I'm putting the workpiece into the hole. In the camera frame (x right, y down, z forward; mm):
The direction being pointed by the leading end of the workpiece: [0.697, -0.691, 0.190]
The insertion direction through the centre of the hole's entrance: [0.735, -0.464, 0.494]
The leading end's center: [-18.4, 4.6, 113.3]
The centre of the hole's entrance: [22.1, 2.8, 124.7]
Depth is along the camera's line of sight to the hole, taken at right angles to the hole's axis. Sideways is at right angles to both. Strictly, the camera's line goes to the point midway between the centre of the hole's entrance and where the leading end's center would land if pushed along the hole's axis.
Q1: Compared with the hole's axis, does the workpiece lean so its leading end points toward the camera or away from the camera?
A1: Toward
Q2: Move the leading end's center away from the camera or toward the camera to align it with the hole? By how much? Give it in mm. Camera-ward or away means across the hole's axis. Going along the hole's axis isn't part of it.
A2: 6.7 mm toward
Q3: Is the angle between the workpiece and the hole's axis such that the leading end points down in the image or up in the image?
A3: Up
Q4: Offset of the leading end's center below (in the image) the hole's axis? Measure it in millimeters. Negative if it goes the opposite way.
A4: -20.4
